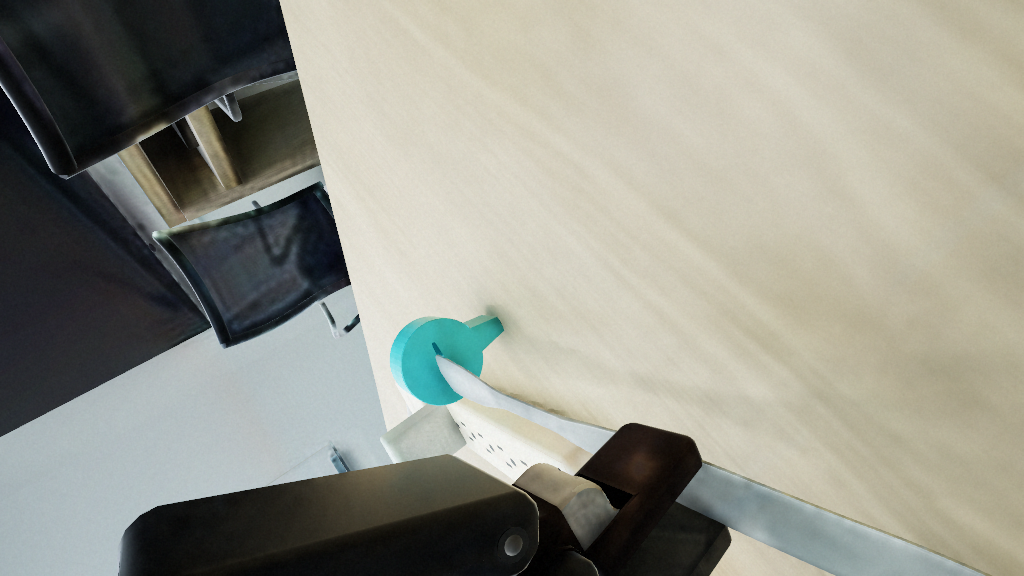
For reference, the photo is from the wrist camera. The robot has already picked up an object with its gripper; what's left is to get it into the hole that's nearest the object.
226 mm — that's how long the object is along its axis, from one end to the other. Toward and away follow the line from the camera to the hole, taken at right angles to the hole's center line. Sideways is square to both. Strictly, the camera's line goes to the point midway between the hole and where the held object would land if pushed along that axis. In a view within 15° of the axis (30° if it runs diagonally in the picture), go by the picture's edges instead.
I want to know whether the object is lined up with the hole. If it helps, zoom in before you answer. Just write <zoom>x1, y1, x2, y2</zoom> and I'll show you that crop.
<zoom>400, 310, 530, 440</zoom>
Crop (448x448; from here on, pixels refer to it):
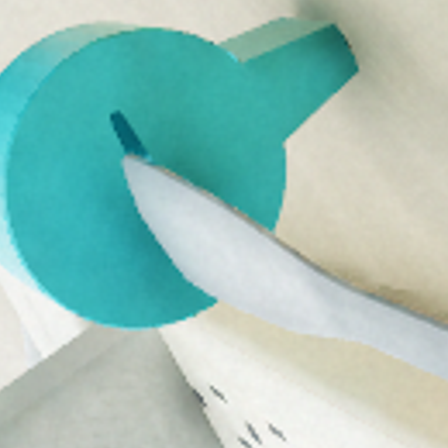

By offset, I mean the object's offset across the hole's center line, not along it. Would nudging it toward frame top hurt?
No

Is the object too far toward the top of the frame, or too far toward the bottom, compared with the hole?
Too far toward the bottom

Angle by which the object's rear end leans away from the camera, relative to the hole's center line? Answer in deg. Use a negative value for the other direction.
4

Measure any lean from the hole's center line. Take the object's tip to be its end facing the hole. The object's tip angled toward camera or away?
toward
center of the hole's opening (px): (151, 178)
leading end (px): (144, 210)
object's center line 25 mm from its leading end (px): (219, 242)
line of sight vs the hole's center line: 22°
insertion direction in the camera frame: [-0.47, 0.00, 0.89]
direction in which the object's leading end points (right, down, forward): [-0.51, -0.03, 0.86]
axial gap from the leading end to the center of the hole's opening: 3.0 mm
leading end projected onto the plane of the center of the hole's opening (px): (137, 207)
